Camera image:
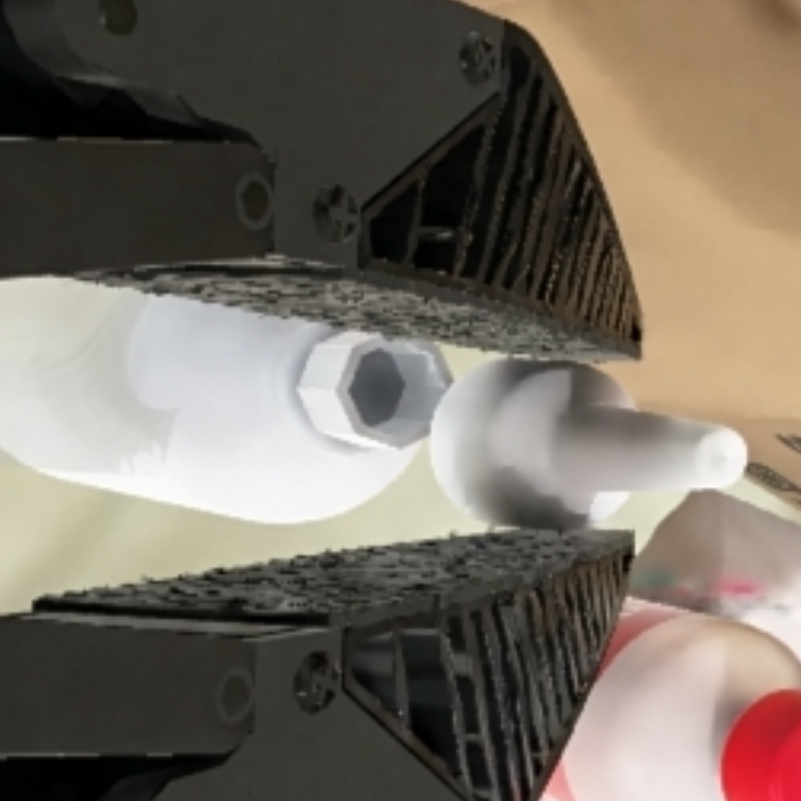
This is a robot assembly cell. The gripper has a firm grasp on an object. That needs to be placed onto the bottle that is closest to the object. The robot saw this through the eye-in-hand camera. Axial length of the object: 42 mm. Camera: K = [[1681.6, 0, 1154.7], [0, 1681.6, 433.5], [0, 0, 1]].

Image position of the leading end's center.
(507, 442)
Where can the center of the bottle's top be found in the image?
(397, 389)
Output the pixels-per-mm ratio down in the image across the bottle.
8.2
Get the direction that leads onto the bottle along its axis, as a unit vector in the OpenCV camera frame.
[-0.74, -0.05, 0.67]
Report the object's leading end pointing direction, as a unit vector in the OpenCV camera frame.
[-0.76, -0.03, 0.65]
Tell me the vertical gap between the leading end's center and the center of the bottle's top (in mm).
22.0 mm
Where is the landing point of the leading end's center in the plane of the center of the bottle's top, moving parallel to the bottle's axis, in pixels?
(421, 432)
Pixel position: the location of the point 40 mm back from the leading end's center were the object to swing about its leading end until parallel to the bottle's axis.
(704, 463)
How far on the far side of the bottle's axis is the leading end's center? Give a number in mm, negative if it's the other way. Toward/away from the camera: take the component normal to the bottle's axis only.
+3.4
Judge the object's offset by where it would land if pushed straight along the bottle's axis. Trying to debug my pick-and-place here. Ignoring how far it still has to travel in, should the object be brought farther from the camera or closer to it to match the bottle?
Closer
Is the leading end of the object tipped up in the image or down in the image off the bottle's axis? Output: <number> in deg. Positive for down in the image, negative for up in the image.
+1
